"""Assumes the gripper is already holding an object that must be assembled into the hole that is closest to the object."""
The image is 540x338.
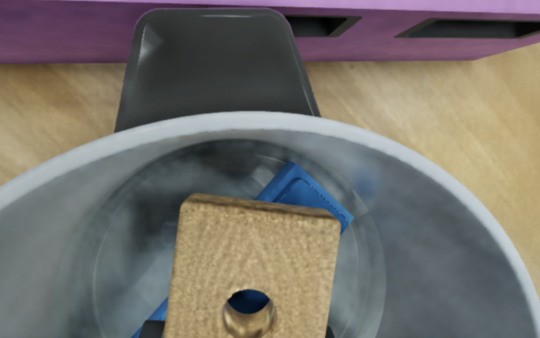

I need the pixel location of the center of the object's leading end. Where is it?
(261, 205)

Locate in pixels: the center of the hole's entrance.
(261, 26)

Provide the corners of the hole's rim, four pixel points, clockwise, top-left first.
(171, 13), (348, 17), (327, 35), (180, 34)

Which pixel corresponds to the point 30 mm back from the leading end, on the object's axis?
(246, 315)

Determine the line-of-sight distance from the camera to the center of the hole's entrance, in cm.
6.9 cm

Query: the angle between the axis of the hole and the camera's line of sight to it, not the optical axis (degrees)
68°

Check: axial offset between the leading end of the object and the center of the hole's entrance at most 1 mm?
No

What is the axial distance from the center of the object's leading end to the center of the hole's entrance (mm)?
46.5 mm

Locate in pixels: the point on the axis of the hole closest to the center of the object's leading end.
(269, 204)

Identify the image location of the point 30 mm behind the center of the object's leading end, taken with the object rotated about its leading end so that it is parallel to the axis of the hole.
(267, 311)

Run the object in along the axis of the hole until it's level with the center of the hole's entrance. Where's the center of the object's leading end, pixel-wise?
(253, 26)

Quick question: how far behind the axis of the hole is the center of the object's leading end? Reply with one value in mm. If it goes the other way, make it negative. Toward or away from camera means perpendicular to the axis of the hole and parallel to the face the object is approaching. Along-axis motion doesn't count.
-0.4

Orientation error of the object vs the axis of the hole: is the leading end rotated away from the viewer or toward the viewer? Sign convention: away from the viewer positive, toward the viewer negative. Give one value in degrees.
3

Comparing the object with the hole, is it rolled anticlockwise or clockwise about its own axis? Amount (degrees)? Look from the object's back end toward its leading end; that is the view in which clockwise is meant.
Anticlockwise, 7°

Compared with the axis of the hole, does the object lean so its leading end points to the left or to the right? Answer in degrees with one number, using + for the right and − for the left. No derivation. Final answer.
11

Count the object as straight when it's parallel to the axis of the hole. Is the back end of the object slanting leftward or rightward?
It slants leftward.
